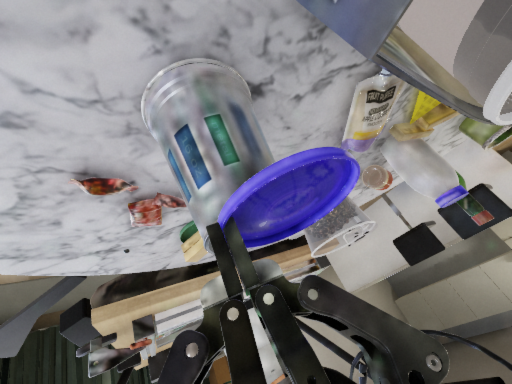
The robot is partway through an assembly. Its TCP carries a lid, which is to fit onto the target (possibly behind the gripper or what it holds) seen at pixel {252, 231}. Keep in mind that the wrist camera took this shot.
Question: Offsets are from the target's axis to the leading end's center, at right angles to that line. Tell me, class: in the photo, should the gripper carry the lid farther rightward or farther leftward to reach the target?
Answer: It should carry it farther leftward.

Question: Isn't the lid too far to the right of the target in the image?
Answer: Yes

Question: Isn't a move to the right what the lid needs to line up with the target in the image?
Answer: No

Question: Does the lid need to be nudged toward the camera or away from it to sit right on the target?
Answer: Away from it
